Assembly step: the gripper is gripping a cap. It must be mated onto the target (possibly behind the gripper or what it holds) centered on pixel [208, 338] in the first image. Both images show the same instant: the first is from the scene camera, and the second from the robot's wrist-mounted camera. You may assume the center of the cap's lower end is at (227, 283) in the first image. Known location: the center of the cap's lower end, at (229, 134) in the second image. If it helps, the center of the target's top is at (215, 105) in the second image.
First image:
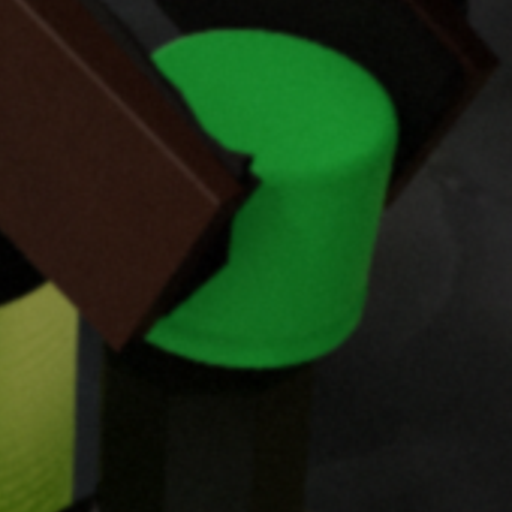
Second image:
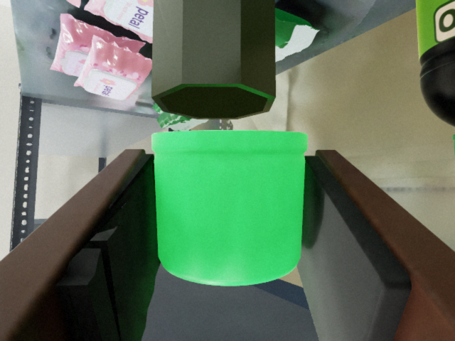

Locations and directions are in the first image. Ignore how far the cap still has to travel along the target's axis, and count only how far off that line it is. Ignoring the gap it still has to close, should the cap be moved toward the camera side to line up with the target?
Yes

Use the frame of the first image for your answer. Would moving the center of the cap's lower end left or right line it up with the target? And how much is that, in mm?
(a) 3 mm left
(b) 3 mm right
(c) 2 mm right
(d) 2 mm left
d

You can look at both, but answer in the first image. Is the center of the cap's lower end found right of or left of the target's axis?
right

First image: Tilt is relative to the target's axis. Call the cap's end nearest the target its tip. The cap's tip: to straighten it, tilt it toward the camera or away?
Toward, by 5°.

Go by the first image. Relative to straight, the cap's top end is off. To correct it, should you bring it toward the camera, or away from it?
away

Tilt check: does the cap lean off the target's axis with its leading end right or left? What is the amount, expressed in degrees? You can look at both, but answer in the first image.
left, 7°

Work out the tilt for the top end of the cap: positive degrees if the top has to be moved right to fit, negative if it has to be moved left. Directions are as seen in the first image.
-7°
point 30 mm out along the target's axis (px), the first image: (223, 101)
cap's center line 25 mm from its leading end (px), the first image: (266, 97)
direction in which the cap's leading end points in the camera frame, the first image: [-0.07, 0.77, 0.64]
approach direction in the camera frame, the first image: [0.03, 0.83, 0.55]
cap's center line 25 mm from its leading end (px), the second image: (229, 256)
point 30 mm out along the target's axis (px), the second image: (214, 256)
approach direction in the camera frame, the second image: [0.00, -1.00, 0.07]
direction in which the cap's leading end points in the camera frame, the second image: [0.00, -1.00, -0.08]
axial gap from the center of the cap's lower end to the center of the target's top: 6 mm
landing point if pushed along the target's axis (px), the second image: (229, 105)
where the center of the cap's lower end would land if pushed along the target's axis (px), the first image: (224, 328)
